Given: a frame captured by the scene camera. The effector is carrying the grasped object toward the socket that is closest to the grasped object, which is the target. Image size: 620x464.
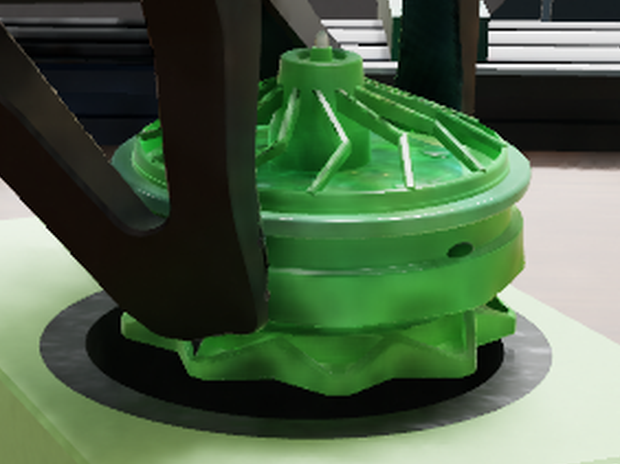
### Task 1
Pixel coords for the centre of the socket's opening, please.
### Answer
[292, 341]
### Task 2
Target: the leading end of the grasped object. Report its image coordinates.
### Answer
[315, 322]
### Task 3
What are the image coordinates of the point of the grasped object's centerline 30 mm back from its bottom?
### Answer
[320, 91]
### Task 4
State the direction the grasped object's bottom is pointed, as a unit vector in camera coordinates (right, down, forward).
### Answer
[0.01, 0.96, 0.30]
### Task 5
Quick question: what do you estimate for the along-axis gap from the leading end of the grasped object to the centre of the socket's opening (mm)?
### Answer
2.1 mm
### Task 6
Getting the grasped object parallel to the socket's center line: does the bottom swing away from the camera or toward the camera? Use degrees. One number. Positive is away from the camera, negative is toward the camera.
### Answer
-1.1
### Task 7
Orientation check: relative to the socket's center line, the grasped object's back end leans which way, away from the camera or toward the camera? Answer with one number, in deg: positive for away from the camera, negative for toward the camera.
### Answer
-1.1
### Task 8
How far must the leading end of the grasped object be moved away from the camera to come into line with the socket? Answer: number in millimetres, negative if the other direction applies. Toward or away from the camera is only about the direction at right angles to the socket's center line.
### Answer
-1.1
